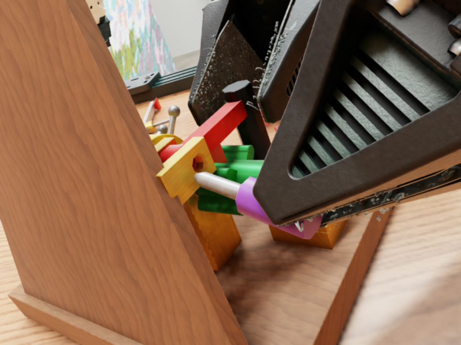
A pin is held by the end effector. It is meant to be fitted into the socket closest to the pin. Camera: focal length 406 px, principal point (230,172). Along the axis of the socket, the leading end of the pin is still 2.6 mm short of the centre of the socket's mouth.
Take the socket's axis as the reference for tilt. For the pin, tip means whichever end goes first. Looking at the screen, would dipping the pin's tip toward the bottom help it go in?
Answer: Yes
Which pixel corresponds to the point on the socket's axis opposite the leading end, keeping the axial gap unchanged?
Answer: (204,164)
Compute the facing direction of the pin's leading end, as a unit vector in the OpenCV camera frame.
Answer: [-0.76, -0.25, 0.60]
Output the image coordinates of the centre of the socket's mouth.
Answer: (199,163)
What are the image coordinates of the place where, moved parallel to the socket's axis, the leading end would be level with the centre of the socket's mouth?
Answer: (191,176)
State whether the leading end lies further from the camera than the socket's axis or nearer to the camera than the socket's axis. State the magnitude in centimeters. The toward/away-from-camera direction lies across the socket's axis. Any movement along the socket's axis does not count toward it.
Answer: 0.49 cm nearer
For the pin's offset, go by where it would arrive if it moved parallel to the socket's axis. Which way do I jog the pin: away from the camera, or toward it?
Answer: away
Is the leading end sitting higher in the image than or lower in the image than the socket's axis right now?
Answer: lower
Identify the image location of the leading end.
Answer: (196,176)
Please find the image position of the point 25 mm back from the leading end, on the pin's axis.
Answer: (247,195)
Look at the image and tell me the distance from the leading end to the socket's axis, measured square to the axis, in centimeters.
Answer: 0.70
